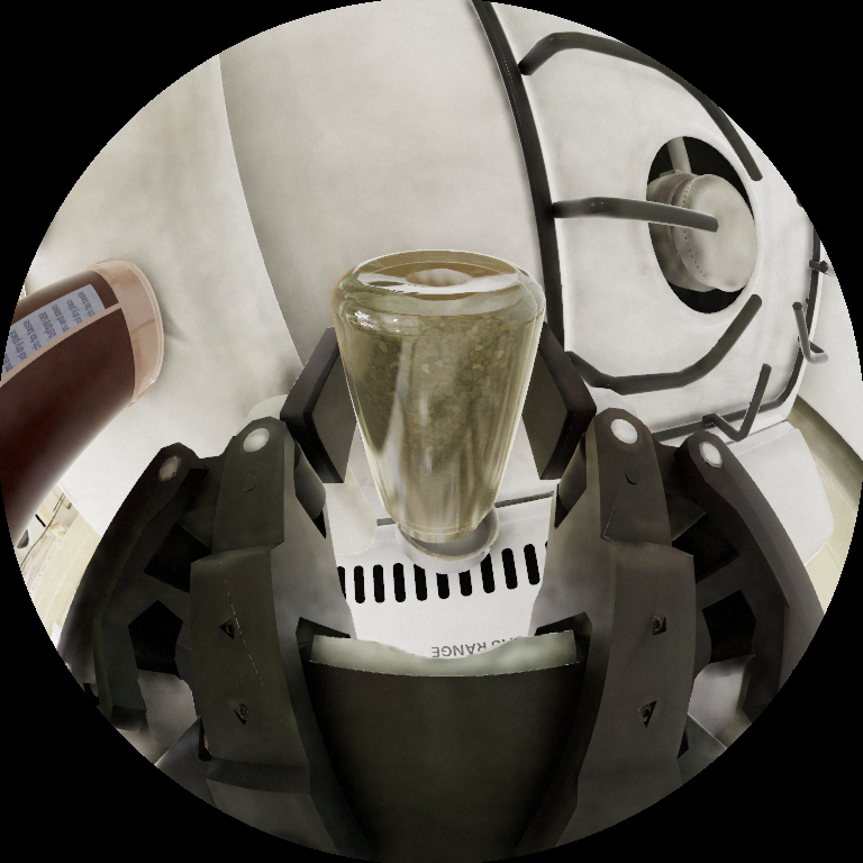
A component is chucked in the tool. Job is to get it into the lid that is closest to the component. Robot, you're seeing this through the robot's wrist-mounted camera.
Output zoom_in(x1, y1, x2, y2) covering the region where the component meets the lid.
zoom_in(150, 150, 670, 670)
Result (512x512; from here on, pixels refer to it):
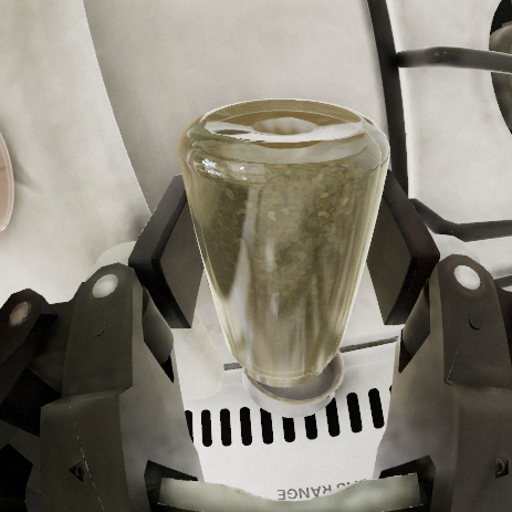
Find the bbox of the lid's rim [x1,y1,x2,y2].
[247, 326, 339, 399]
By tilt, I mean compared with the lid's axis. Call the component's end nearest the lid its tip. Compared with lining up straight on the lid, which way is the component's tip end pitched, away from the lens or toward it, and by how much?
Away from the lens, 12.8°
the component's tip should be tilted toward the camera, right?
yes
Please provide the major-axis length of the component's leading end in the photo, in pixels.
98
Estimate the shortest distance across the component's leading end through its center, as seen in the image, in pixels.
84
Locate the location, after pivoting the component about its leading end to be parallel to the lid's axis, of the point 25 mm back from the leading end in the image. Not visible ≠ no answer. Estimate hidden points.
(293, 295)
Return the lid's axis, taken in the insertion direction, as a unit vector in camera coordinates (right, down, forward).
[-0.12, 0.81, 0.58]
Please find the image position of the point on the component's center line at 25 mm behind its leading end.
(284, 305)
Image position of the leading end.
(283, 342)
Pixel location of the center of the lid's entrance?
(294, 360)
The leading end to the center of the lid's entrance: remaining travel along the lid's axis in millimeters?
11.0 mm
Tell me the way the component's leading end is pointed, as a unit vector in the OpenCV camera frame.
[0.01, 0.68, 0.73]
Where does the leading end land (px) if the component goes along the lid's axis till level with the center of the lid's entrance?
(280, 359)
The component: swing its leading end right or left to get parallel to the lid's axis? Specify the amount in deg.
5.1° left
